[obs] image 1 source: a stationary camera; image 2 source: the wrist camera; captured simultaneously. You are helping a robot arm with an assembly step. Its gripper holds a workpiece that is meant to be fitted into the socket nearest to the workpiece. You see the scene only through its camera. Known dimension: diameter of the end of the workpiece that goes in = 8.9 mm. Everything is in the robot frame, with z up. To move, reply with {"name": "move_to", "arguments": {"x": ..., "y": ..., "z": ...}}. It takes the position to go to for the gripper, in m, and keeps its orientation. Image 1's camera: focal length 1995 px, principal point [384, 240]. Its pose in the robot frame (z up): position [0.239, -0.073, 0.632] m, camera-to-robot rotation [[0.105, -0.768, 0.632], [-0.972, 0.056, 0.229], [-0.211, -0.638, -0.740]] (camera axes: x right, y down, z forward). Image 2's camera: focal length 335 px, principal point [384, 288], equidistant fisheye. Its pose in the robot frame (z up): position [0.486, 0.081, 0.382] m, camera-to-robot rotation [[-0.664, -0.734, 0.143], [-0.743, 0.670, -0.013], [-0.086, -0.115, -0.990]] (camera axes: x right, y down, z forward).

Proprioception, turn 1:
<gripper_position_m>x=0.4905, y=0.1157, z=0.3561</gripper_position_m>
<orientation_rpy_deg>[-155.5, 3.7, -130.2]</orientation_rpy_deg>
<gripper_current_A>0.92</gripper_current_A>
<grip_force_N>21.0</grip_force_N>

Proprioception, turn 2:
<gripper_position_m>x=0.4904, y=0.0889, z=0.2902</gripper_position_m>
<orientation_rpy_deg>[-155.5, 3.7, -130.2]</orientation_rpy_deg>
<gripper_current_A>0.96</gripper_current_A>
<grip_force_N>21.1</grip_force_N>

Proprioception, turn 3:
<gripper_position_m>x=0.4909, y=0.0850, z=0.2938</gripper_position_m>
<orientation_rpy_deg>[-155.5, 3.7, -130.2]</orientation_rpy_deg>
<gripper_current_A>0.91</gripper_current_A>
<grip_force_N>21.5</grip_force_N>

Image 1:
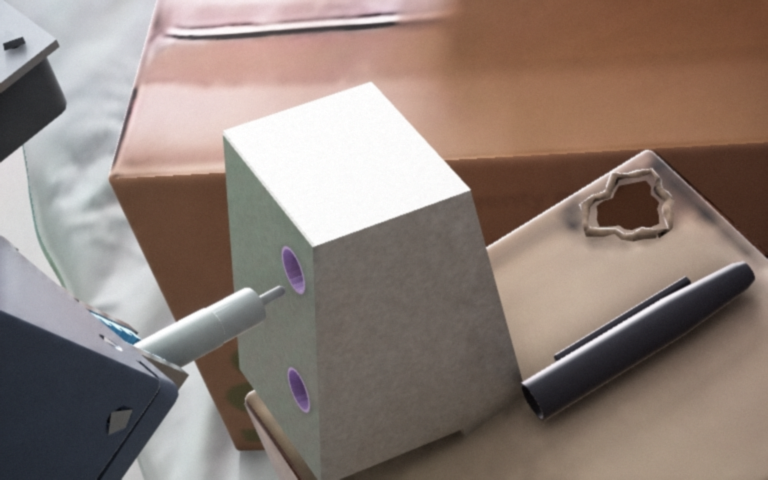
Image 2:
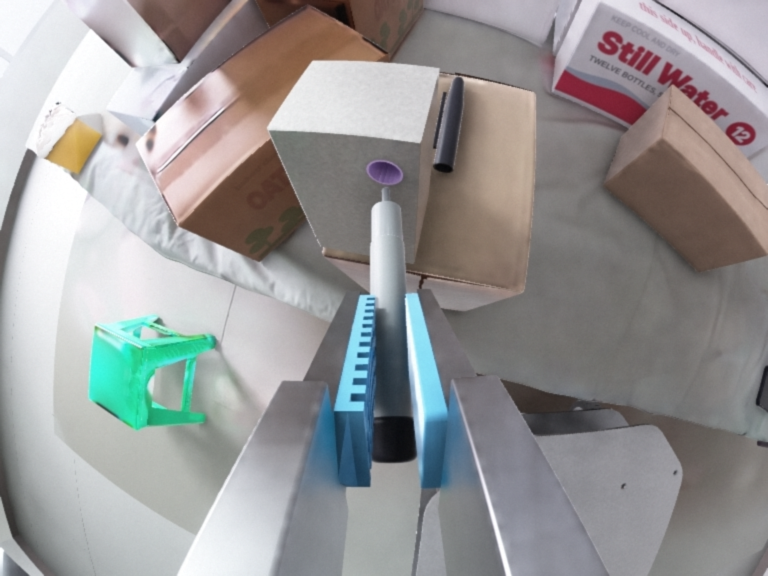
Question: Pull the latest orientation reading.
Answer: [-155.5, 3.7, -130.2]

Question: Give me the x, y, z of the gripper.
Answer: x=0.4909, y=0.0850, z=0.2938

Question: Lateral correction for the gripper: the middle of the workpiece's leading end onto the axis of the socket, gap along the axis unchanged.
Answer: {"name": "move_to", "arguments": {"x": 0.4923, "y": 0.0848, "z": 0.2976}}
